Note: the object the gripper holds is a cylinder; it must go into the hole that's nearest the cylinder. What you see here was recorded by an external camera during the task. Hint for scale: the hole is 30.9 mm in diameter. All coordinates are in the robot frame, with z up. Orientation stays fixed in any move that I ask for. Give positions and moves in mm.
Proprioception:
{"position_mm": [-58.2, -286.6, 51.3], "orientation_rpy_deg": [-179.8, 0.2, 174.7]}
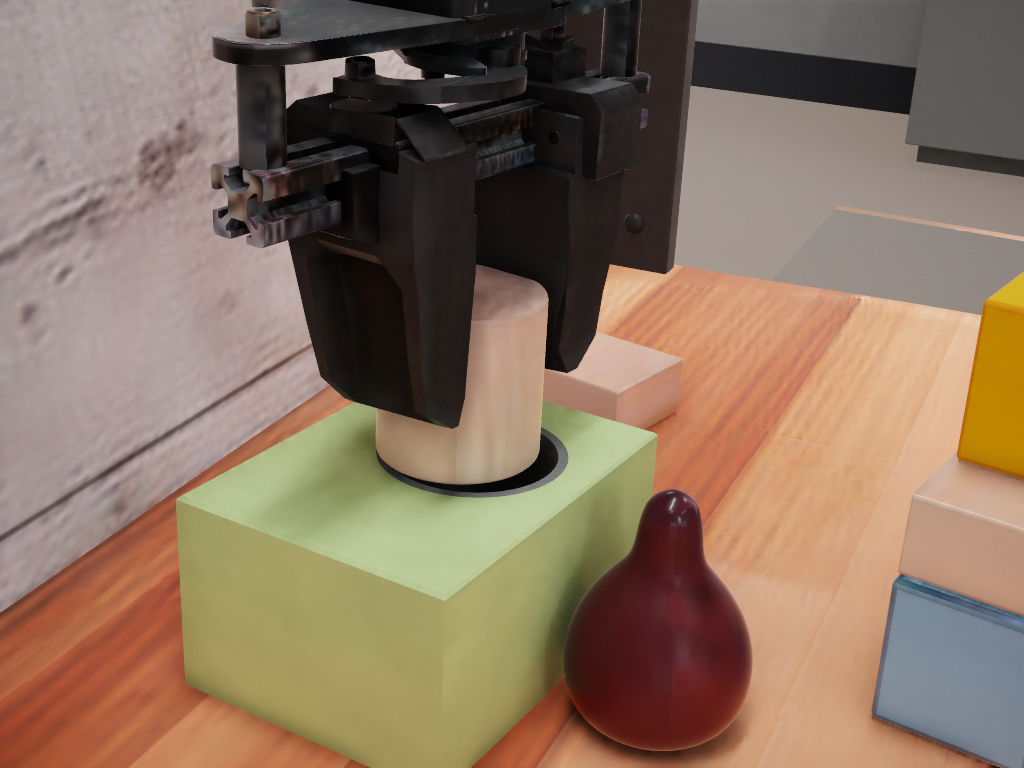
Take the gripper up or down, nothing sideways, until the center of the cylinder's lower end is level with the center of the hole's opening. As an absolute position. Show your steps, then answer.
Now at [-58.2, -286.6, 51.3]
Move by [0.0, 0.0, -0.9]
x: -58.2 + 0.0 = -58.2
y: -286.6 + 0.0 = -286.6
z: 51.3 - 0.9 = 50.4
Answer: [-58.2, -286.6, 50.4]
